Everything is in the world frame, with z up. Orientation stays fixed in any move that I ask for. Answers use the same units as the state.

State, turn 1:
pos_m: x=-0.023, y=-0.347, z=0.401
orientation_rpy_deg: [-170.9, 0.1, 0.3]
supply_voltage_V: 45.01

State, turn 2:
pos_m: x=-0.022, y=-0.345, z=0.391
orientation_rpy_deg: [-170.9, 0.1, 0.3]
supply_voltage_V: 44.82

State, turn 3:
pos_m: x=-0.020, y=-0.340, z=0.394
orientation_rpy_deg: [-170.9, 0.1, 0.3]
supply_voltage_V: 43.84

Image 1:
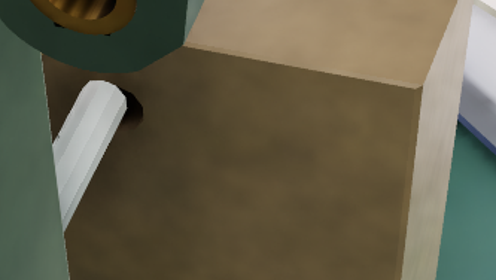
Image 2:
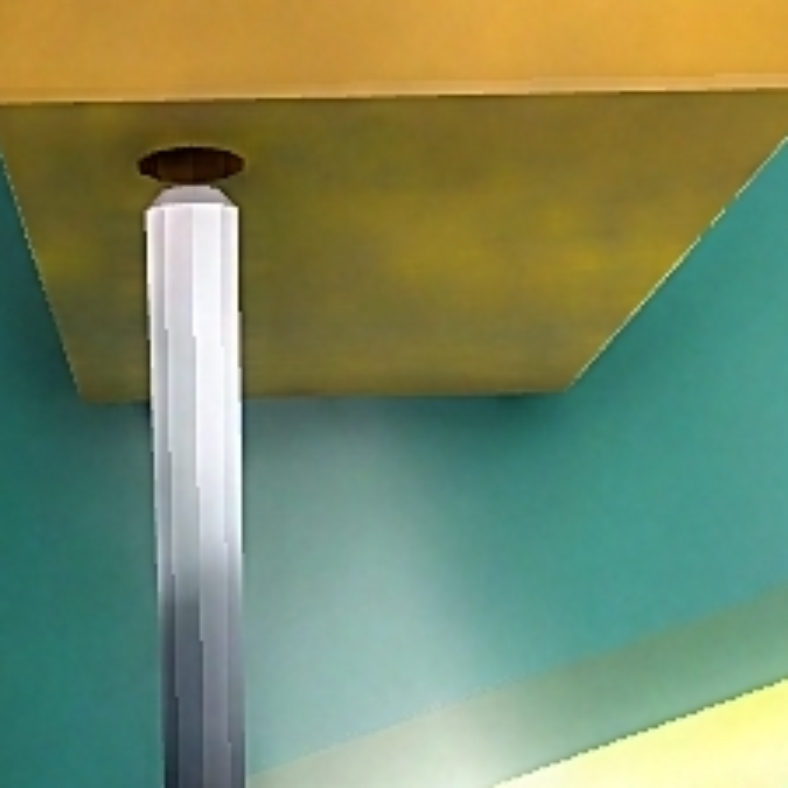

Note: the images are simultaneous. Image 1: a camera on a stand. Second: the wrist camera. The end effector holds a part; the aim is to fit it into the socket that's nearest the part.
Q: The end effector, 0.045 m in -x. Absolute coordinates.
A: x=-0.065, y=-0.340, z=0.394
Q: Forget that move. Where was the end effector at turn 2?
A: x=-0.022, y=-0.345, z=0.391
